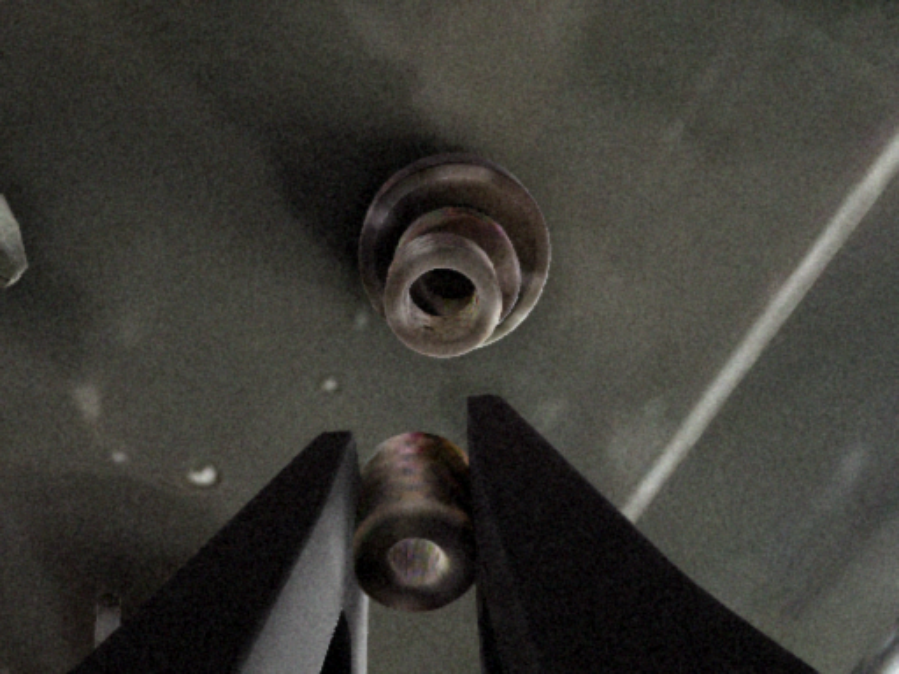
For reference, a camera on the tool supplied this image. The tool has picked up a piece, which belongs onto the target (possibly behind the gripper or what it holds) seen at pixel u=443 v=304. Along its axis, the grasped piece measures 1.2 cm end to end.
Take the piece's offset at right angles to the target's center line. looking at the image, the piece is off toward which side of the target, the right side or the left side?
the left side
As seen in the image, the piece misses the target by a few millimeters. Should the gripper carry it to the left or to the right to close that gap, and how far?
To the right, 4 mm
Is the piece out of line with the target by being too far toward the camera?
No
